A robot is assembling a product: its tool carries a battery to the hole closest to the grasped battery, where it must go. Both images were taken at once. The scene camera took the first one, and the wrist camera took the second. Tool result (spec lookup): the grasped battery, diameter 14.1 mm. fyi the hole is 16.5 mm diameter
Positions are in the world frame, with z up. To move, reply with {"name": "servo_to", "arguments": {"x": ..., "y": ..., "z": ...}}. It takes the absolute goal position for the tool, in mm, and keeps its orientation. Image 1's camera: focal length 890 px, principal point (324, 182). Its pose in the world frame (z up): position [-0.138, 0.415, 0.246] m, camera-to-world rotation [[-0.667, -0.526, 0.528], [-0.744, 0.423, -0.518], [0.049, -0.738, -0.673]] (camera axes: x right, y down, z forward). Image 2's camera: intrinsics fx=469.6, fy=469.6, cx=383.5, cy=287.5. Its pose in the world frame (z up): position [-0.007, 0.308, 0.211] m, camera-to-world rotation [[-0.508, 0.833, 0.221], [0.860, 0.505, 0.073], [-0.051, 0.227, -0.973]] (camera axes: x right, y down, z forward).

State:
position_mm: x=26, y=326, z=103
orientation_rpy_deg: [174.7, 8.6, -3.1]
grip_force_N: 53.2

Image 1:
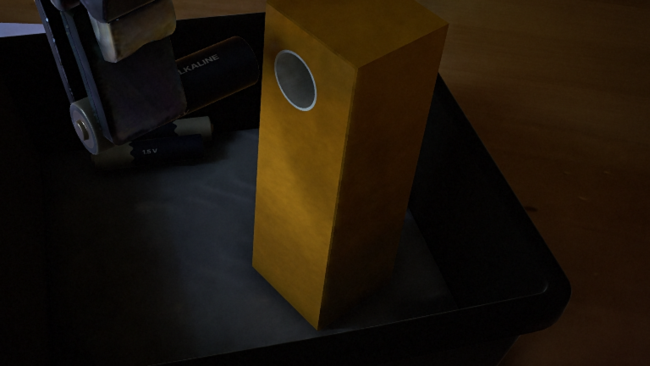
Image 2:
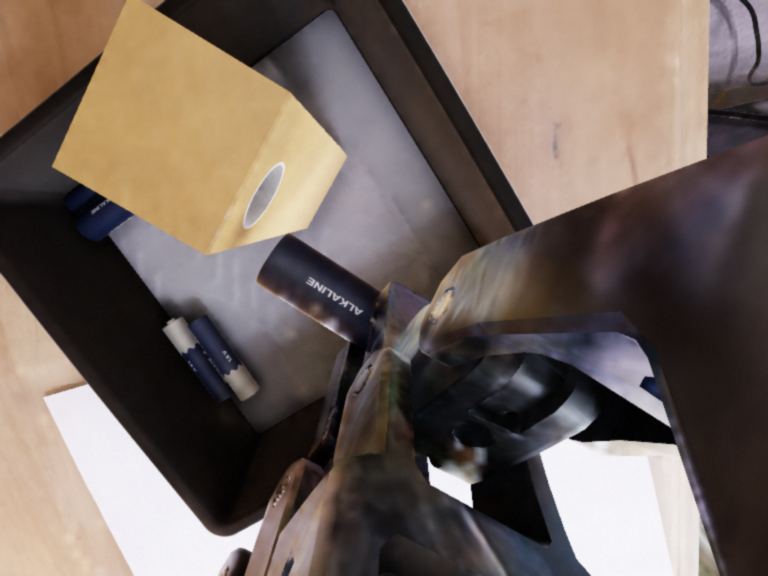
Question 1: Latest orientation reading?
[174.7, 8.6, -3.1]

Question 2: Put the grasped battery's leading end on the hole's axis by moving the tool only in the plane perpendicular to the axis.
{"name": "servo_to", "arguments": {"x": 15, "y": 326, "z": 98}}
